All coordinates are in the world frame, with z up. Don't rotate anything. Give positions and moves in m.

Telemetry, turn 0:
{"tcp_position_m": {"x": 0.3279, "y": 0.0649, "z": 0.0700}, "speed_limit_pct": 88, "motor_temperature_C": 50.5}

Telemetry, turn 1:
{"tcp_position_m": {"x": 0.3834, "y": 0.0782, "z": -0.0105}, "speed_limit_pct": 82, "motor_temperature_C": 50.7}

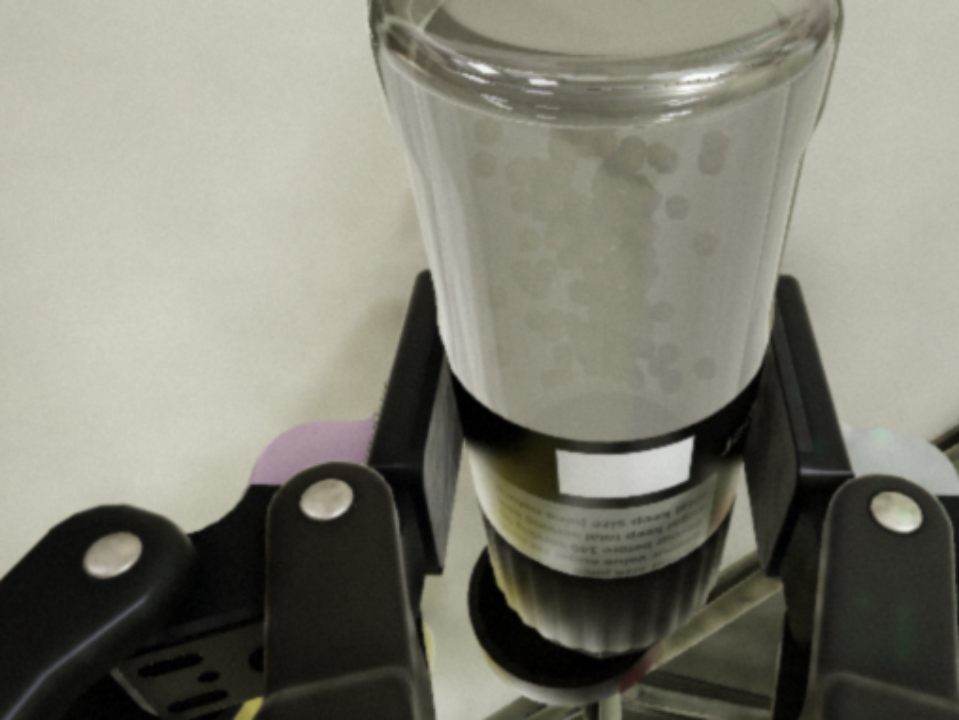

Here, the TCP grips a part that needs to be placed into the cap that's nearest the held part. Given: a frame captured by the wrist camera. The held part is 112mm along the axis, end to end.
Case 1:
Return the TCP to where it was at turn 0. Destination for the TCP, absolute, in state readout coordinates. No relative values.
{"x": 0.3279, "y": 0.0649, "z": 0.0700}
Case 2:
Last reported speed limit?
82%
